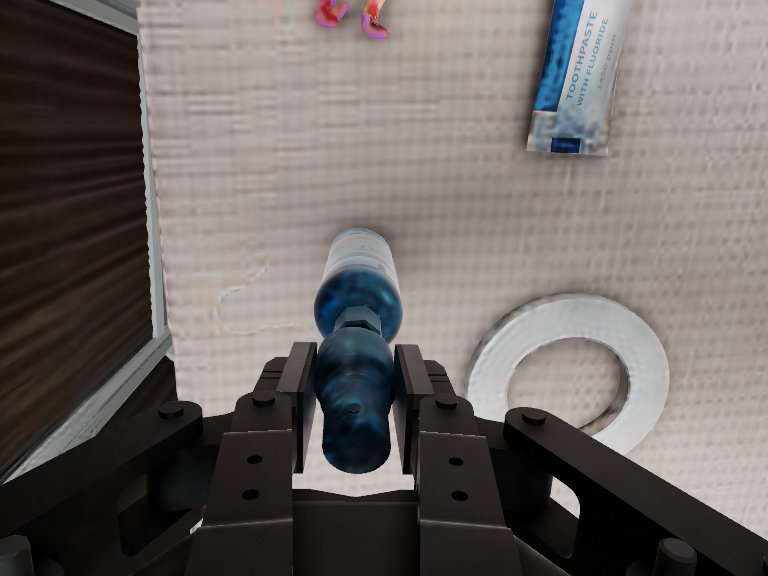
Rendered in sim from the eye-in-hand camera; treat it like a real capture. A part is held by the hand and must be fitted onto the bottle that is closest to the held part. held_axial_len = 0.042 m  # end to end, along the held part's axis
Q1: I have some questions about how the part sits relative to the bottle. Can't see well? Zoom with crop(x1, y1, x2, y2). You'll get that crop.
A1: crop(220, 230, 480, 490)
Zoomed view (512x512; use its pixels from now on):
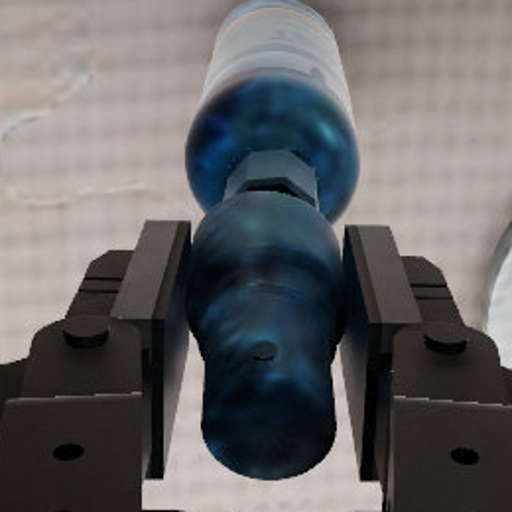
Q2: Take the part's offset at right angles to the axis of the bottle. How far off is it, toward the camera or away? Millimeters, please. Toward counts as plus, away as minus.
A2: +4.6 mm
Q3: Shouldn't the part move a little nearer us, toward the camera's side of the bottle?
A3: No
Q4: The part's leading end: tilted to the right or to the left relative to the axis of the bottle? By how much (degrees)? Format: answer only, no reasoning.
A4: 1° left
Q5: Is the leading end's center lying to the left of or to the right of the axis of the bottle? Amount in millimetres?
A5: 0.4 mm left
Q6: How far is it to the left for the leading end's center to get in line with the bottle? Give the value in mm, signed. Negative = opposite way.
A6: -0.4
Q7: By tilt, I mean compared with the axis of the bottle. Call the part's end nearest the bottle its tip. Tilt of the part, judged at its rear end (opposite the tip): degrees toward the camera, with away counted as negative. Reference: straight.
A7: -8°
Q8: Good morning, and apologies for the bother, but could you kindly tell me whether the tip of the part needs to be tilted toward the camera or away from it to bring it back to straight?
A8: Away
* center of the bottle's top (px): (270, 223)
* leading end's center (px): (266, 253)
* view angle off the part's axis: 32°
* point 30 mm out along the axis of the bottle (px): (266, 297)
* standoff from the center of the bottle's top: 23.3 mm
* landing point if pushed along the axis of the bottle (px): (269, 200)
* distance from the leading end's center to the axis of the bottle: 4.6 mm
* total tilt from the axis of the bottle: 8°
